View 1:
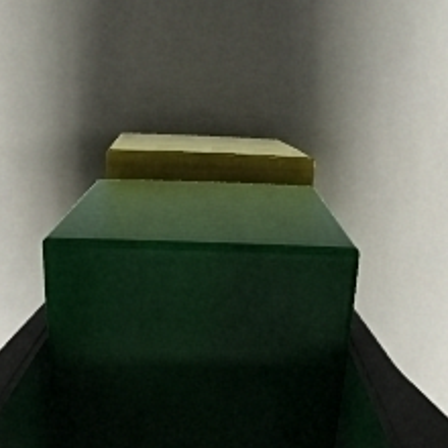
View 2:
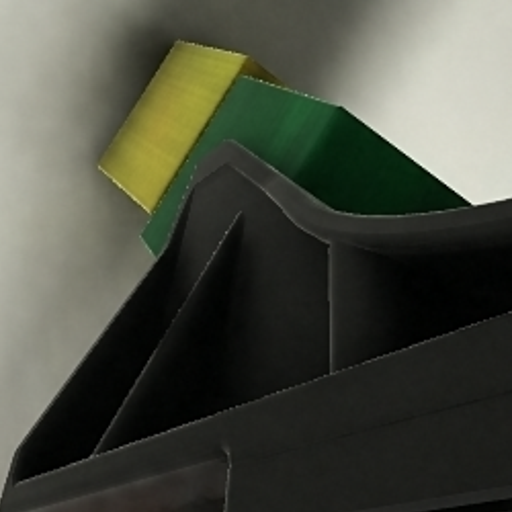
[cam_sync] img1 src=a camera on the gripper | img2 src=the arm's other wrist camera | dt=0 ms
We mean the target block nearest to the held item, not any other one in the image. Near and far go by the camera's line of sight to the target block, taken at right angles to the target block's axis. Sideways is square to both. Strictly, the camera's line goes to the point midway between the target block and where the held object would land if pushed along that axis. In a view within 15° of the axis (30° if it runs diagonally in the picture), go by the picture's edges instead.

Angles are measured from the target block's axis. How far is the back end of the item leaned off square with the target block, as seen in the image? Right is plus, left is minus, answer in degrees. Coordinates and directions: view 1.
-5°
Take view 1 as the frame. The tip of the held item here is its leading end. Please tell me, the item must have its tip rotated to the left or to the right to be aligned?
To the left.
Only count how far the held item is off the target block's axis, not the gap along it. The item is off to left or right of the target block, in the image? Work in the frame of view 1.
Left
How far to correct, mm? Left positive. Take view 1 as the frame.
-3 mm
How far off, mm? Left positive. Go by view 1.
3 mm
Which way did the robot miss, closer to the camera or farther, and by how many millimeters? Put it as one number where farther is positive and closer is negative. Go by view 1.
+5 mm
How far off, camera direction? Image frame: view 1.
5 mm too far from the camera.
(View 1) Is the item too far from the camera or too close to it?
Too far from the camera, by 5 mm.
